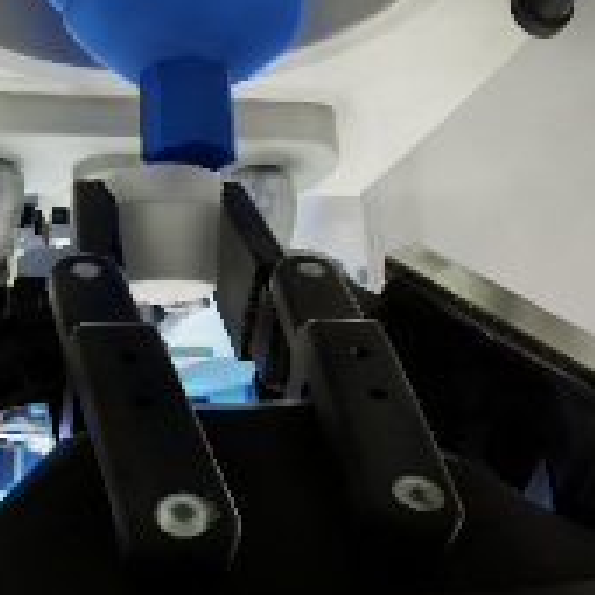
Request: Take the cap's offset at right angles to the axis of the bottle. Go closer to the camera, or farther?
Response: Closer.
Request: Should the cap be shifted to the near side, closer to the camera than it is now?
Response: Yes
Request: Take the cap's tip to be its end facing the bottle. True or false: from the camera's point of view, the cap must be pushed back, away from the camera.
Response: False
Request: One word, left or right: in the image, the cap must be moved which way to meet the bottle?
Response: right
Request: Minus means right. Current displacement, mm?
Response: 6.0 mm
